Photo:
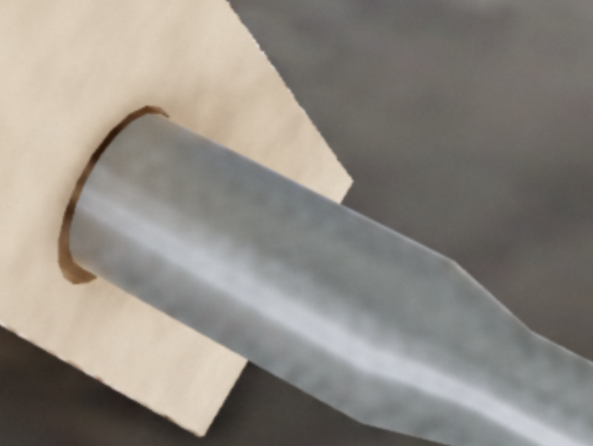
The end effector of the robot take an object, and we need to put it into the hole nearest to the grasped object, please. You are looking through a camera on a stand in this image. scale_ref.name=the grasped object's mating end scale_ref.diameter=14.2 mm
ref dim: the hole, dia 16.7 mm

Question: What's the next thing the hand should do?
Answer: Shift the object 3.2 mm to the far side. Then guide it straight in.
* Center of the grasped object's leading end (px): [120, 192]
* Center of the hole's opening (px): [116, 196]
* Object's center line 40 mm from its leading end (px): [544, 415]
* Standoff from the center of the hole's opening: 1.6 mm
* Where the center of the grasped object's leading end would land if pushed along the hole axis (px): [105, 184]
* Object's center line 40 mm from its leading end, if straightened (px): [548, 409]
